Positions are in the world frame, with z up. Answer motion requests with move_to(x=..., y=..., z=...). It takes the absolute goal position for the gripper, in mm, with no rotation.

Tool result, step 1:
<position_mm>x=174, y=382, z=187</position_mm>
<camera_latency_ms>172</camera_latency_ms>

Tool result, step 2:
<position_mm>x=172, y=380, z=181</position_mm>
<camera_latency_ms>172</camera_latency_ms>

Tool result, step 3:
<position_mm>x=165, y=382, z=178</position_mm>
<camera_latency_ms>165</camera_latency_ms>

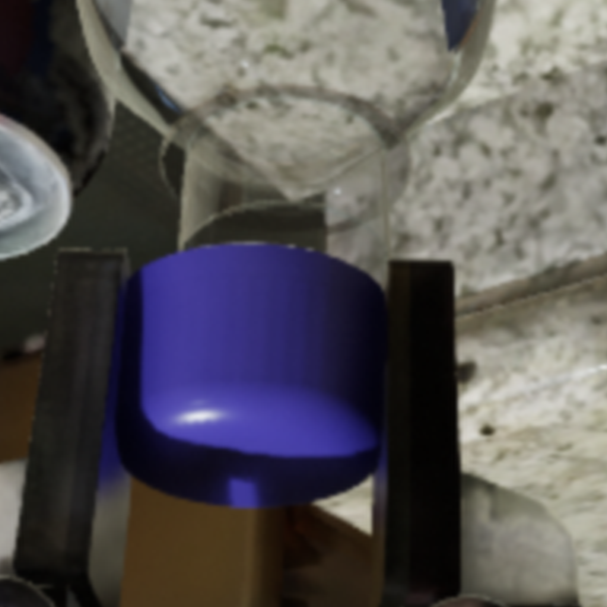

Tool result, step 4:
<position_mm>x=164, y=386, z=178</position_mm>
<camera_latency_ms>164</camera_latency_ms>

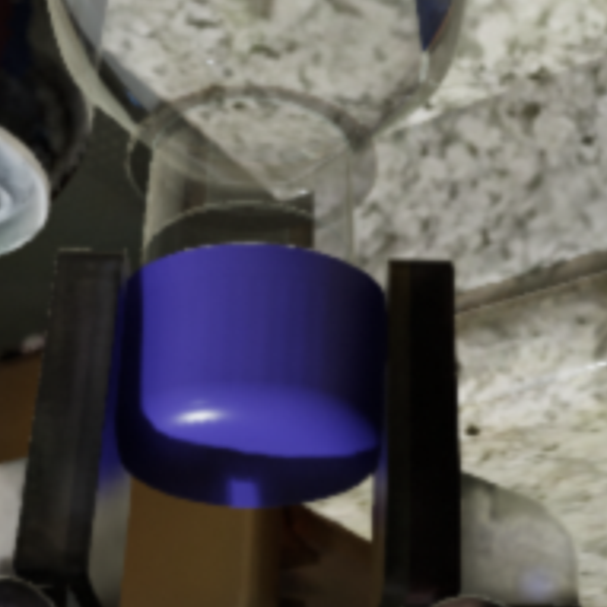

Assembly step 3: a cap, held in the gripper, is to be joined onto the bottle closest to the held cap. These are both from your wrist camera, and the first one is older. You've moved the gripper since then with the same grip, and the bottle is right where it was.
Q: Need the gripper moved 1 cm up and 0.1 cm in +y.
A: move_to(x=164, y=387, z=188)

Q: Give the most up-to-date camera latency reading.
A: 164 ms
